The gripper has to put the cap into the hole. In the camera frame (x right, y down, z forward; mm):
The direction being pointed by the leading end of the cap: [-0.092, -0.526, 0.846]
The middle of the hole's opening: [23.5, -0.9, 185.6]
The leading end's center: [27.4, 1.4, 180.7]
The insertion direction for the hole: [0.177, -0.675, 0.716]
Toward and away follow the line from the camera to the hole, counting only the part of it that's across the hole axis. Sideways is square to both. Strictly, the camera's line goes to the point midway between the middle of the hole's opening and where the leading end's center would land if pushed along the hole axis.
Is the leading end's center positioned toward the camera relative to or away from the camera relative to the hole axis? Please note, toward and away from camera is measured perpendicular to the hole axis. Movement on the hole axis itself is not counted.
toward
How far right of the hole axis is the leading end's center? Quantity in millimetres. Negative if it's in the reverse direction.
4.7
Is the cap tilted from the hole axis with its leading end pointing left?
yes
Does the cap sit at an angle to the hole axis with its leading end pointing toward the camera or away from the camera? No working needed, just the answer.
away
